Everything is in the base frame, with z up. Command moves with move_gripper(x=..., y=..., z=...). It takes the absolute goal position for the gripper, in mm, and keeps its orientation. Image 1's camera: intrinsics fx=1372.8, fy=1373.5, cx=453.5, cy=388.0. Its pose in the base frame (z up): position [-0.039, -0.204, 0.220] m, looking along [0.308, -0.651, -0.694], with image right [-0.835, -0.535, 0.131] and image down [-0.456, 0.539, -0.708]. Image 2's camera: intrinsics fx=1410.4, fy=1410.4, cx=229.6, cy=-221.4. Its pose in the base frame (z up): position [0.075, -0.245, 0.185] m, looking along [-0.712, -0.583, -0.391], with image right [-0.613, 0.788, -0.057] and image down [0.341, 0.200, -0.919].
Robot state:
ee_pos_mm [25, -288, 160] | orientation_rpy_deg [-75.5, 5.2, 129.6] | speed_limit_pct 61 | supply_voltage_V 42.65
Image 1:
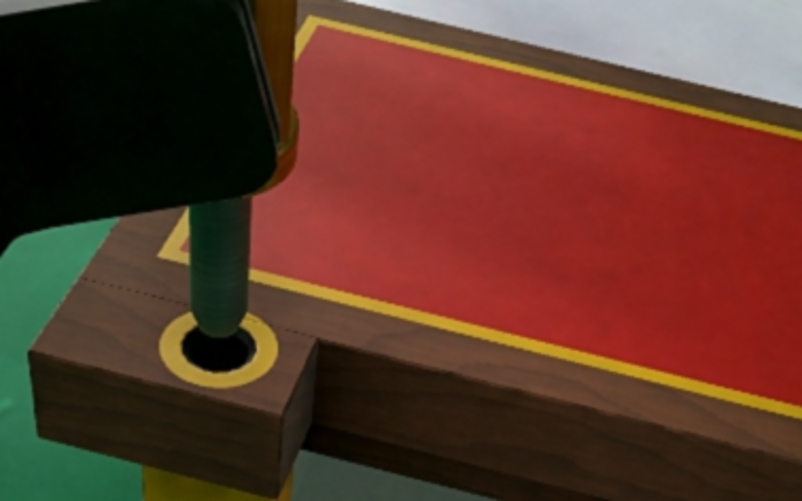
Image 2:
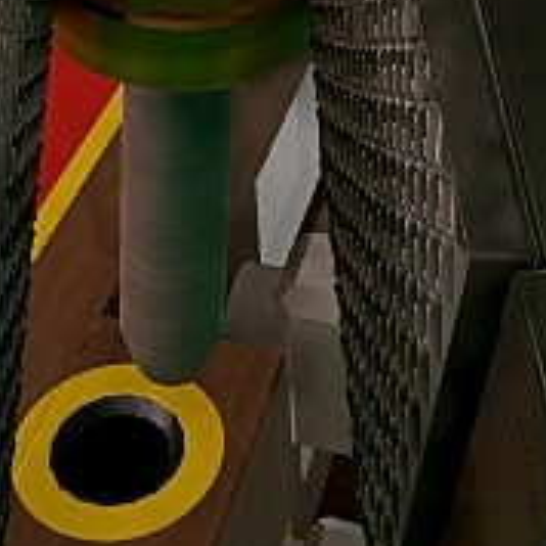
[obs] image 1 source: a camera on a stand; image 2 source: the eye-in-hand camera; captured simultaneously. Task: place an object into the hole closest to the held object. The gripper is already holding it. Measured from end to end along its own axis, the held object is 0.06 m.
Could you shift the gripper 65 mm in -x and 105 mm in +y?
move_gripper(x=-40, y=-183, z=160)

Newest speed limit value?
61%

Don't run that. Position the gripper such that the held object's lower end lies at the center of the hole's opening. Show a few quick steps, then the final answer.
Now at [25, -288, 160]
Move by [2, -3, -7]
x: 25 + 2 = 27
y: -288 - 3 = -291
z: 160 - 7 = 153
Final answer: move_gripper(x=27, y=-291, z=153)
